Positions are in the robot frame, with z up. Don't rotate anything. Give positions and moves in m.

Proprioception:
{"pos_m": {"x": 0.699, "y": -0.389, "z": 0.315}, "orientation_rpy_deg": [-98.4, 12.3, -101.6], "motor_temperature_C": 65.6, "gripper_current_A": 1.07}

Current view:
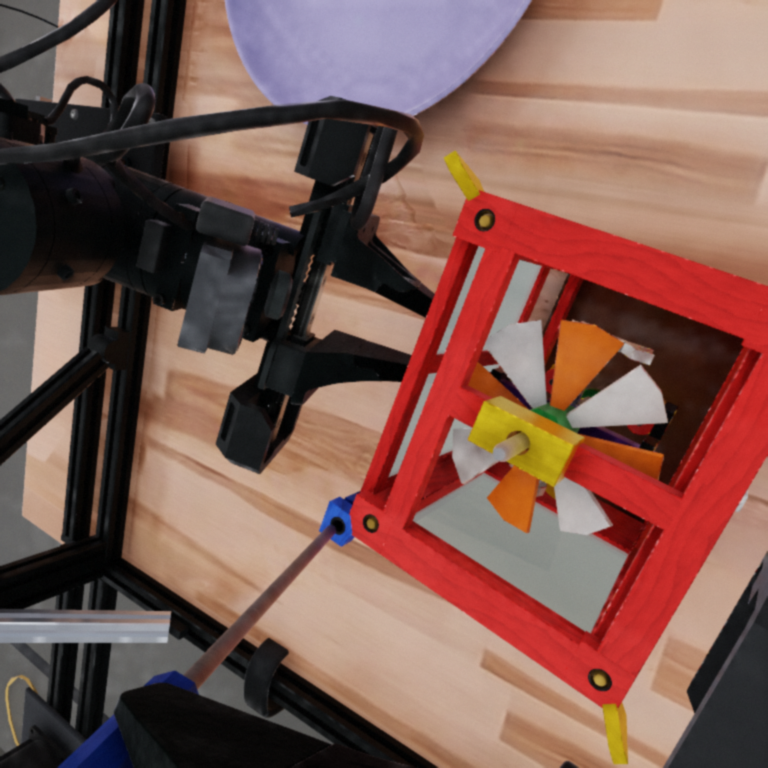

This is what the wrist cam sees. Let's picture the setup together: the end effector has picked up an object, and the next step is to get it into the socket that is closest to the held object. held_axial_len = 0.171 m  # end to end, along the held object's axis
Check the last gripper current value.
1.07 A
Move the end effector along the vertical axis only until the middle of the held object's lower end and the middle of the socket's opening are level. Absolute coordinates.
{"x": 0.699, "y": -0.389, "z": 0.311}
